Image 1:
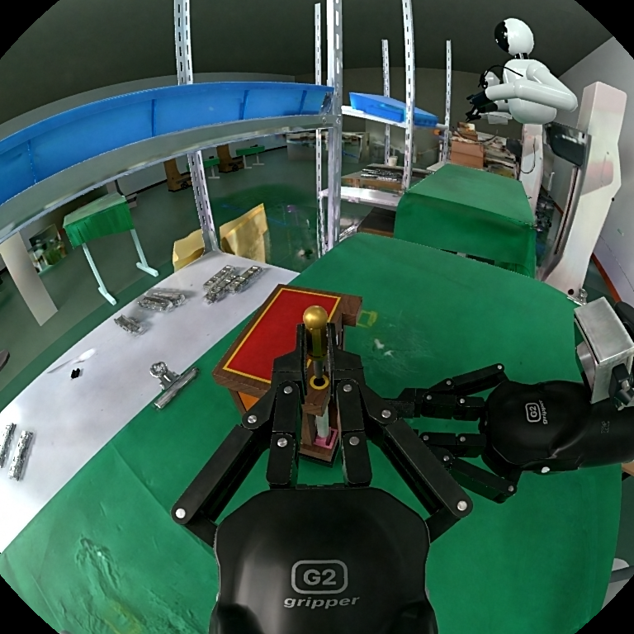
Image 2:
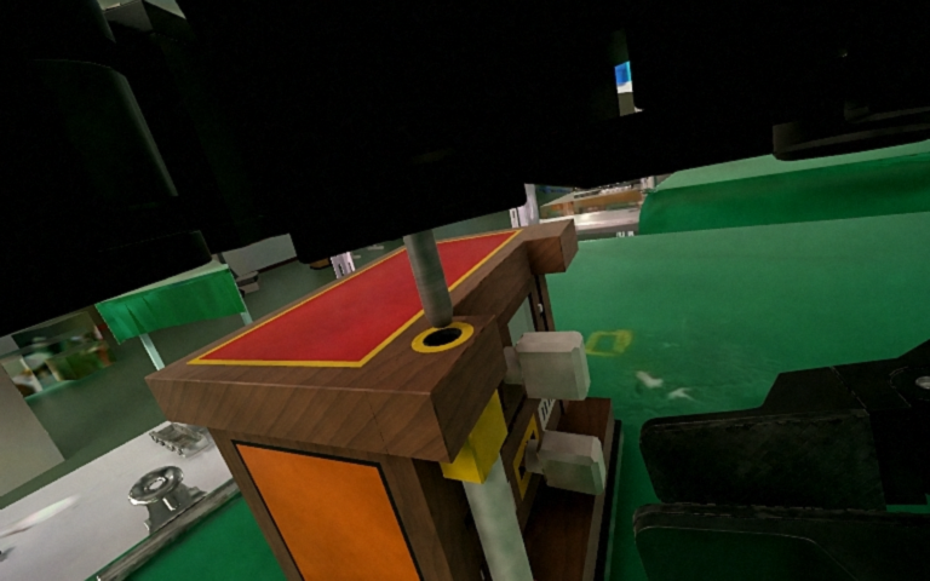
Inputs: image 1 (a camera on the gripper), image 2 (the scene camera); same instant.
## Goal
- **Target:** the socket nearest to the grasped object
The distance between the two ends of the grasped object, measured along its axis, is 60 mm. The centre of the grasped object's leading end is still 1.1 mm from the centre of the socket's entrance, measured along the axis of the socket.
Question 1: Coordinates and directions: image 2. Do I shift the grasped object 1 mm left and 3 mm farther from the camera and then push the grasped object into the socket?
No. That move goes the wrong way. Shift the grasped object 1 mm left and 3 mm closer to the camera. Then slide it straight in.
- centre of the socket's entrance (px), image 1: (319, 381)
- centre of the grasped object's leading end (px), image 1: (319, 377)
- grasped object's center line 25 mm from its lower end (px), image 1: (317, 352)
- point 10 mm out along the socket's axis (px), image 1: (318, 372)
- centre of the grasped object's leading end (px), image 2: (442, 325)
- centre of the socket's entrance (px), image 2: (442, 336)
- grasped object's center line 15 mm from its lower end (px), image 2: (424, 256)
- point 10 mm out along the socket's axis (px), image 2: (429, 291)
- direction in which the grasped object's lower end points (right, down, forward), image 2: [0.23, 0.93, 0.28]
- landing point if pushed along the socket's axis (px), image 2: (444, 330)
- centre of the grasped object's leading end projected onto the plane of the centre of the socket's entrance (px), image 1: (319, 377)
